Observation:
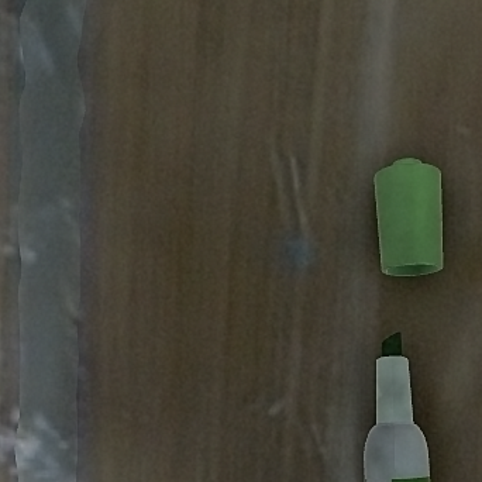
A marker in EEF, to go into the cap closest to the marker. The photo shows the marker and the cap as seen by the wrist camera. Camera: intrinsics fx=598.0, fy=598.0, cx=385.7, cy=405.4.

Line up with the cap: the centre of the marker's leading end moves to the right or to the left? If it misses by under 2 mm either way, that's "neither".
right
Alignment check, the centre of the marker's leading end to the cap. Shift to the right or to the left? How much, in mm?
5.4 mm right
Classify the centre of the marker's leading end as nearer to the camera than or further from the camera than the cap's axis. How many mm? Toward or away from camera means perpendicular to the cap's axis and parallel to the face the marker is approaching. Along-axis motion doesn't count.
2.4 mm nearer
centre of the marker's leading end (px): [394, 332]
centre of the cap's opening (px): [412, 269]
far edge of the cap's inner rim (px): [412, 275]
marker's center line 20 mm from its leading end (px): [397, 411]
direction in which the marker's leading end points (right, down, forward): [-0.04, -1.00, 0.06]
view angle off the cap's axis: 79 degrees
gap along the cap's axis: 15.8 mm
